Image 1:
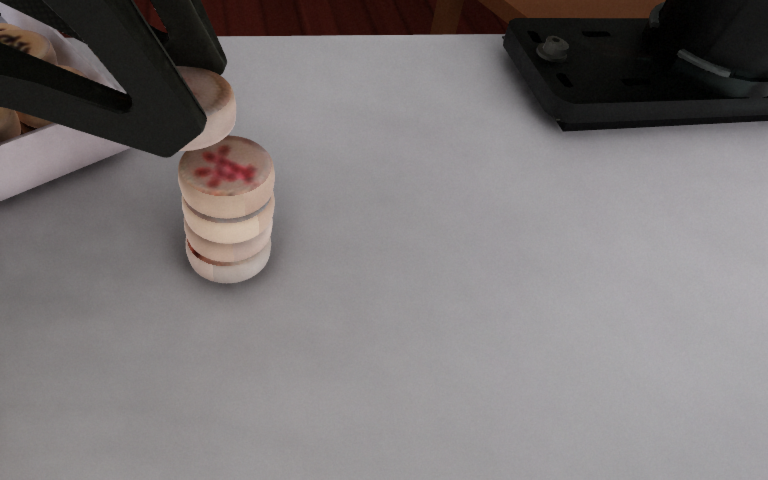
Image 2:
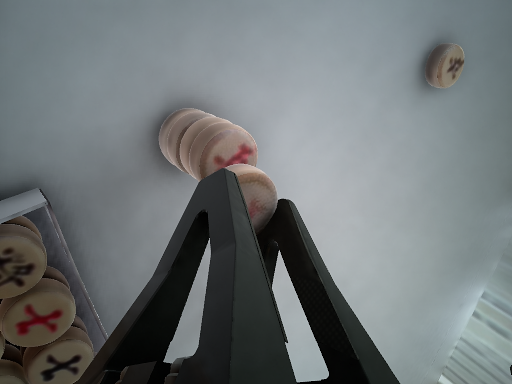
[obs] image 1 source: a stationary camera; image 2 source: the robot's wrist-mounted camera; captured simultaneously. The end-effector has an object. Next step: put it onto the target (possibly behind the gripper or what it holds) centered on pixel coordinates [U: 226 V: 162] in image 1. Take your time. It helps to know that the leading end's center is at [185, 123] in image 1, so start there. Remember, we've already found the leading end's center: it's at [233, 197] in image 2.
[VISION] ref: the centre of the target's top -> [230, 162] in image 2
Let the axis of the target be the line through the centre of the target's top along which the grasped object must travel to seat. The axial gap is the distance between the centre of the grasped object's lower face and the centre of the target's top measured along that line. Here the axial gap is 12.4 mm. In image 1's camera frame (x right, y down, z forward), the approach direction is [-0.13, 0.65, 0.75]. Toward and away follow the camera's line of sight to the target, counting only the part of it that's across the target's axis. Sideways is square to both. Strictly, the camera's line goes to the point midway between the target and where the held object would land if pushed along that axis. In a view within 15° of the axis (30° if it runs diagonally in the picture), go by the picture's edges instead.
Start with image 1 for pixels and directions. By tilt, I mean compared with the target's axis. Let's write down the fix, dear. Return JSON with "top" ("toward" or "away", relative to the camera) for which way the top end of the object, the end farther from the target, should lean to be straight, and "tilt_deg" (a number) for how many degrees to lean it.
{"top": "toward", "tilt_deg": 3.4}
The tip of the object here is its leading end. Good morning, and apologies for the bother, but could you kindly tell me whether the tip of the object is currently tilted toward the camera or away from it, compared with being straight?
Toward
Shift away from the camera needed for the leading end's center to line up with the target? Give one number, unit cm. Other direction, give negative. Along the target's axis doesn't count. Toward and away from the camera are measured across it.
-0.27
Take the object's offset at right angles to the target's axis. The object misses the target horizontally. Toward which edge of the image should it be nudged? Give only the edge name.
right
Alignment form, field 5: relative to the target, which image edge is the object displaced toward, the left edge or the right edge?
Left edge
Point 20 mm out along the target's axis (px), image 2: [259, 180]
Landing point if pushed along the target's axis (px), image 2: [217, 184]
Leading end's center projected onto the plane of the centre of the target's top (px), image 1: [190, 158]
